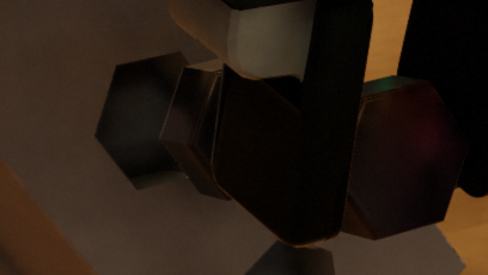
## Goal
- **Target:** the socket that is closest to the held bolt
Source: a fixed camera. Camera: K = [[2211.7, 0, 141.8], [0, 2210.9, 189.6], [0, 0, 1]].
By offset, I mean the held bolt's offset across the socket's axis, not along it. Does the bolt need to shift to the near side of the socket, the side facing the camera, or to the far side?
near
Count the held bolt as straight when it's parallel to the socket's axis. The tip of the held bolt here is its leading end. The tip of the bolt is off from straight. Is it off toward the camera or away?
toward
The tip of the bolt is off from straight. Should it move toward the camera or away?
away
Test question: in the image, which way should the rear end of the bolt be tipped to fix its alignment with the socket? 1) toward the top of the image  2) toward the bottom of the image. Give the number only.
1
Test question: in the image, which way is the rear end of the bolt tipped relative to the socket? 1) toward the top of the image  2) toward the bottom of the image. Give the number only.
2
